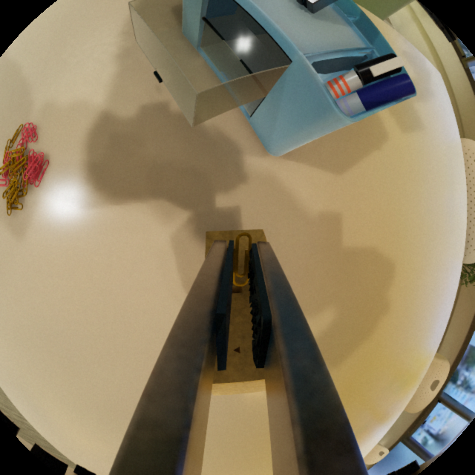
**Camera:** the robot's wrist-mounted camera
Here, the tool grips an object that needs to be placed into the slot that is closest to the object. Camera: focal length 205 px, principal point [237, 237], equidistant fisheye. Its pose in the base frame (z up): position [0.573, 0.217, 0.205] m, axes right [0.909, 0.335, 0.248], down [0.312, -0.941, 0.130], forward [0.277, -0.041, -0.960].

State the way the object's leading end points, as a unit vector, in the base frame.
[0.38, -0.86, -0.34]
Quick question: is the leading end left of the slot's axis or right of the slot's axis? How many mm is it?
right, 4.3 mm
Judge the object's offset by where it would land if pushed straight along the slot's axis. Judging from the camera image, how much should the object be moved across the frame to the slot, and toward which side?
4.3 mm toward the left
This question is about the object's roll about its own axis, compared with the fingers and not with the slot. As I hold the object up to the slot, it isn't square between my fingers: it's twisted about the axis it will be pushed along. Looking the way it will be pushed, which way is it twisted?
Counterclockwise
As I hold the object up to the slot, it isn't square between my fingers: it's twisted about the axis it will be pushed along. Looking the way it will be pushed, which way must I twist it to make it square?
Clockwise
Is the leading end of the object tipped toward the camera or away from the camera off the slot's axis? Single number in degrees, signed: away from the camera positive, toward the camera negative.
-11.4
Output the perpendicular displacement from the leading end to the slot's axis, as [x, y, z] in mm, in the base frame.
[-4.0, -1.7, -0.4]
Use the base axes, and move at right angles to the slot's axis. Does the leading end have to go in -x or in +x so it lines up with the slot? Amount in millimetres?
-x, 4.0 mm
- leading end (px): [240, 286]
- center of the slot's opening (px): [231, 290]
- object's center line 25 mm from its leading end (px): [242, 241]
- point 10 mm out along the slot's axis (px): [231, 277]
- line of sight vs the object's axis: 48.2°
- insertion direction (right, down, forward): [-0.03, 0.77, 0.64]
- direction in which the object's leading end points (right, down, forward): [-0.02, 0.88, 0.47]
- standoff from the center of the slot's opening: 2.8 mm
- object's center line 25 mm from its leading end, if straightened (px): [242, 249]
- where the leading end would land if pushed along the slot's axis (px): [240, 289]
